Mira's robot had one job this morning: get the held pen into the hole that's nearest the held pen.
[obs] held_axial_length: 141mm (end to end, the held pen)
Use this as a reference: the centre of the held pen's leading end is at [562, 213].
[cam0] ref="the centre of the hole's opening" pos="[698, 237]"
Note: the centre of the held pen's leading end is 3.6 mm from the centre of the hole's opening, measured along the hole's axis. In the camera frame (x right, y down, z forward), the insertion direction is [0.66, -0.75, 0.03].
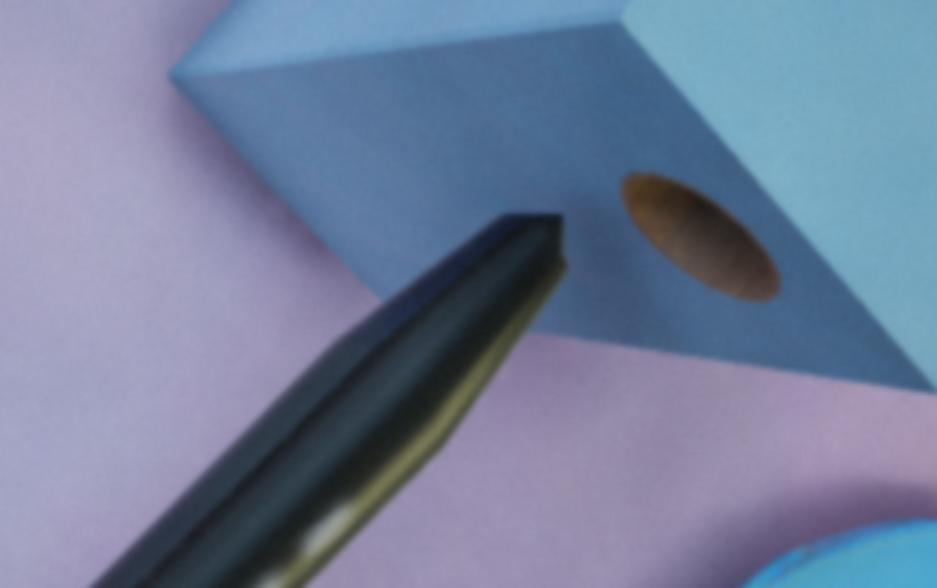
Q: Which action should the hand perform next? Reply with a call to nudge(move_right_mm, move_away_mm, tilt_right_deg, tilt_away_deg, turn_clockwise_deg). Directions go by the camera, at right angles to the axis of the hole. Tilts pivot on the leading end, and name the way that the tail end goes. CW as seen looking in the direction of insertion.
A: nudge(7.7, -2.5, 3, -2, 0)
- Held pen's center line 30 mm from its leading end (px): [250, 531]
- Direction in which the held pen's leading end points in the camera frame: [0.70, -0.71, -0.01]
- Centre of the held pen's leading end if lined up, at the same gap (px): [661, 278]
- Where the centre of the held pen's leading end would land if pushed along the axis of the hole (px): [598, 173]
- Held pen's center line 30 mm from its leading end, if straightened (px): [268, 546]
